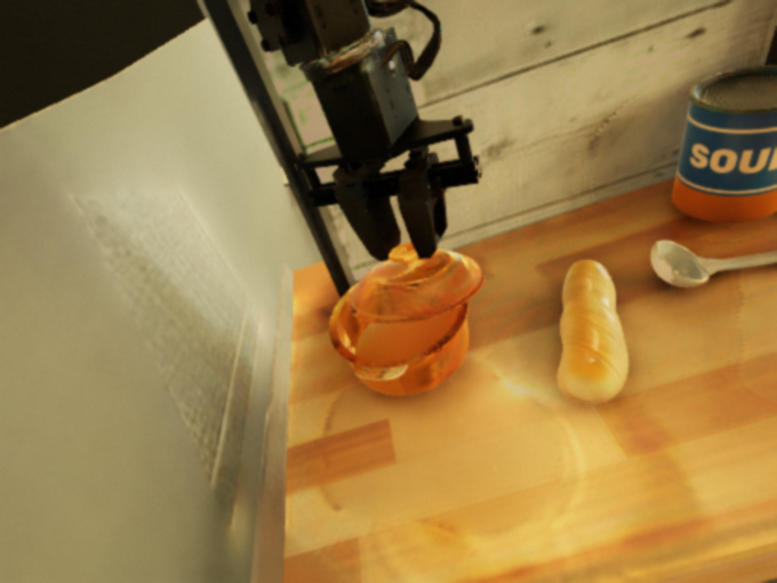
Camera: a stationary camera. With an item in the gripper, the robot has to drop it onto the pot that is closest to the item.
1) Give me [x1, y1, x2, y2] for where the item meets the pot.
[300, 190, 620, 510]
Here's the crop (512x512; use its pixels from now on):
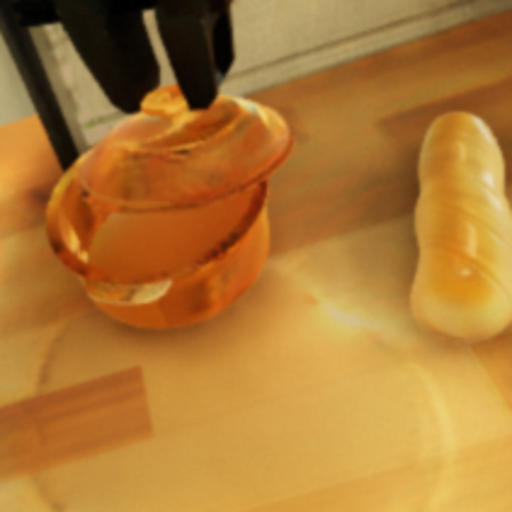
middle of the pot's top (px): (153, 191)
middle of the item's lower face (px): (183, 153)
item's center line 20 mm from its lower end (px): (171, 105)
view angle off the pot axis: 48°
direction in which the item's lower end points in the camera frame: [0.26, 0.86, 0.44]
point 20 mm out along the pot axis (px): (139, 154)
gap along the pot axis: 13.4 mm
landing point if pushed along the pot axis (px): (191, 178)
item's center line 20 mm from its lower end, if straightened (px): (170, 112)
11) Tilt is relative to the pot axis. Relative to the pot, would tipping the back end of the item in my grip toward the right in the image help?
No
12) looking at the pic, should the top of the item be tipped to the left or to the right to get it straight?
left
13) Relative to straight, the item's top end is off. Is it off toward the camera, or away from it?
away
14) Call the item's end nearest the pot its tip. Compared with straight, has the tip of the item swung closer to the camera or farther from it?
closer
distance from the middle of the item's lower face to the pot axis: 15.6 mm
